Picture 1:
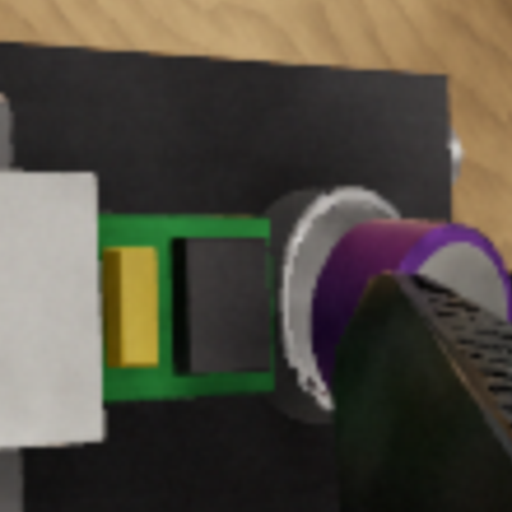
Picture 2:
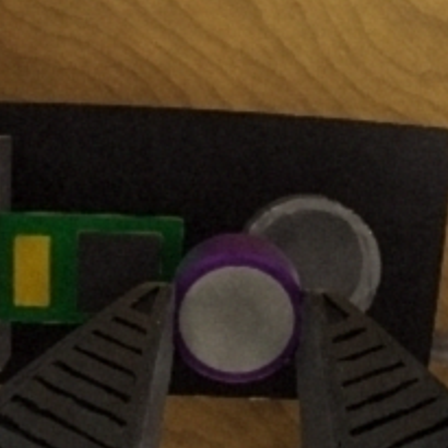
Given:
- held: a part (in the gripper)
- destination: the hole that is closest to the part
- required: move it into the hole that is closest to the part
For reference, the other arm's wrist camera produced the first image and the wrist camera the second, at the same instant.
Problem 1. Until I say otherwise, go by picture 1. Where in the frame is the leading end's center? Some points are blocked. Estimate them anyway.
[371, 316]
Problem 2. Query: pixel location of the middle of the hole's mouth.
[356, 304]
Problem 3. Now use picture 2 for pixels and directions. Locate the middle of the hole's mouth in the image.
[309, 271]
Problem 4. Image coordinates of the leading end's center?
[235, 294]
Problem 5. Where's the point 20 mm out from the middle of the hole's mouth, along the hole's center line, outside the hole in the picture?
[334, 304]
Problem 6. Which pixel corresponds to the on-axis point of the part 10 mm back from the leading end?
[236, 320]
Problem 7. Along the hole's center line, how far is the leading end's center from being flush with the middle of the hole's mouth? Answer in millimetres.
11 mm
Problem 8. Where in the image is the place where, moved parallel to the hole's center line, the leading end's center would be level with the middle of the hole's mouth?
[230, 275]
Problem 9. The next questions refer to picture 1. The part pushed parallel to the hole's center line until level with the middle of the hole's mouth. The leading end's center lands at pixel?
[276, 319]
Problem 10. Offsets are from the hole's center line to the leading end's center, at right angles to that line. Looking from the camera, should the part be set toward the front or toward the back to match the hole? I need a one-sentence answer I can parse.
It should be set toward the back.
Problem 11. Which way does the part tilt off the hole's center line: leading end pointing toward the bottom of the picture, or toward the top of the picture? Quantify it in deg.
6 degrees up
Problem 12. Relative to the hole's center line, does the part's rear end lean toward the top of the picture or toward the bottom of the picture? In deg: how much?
6 degrees down
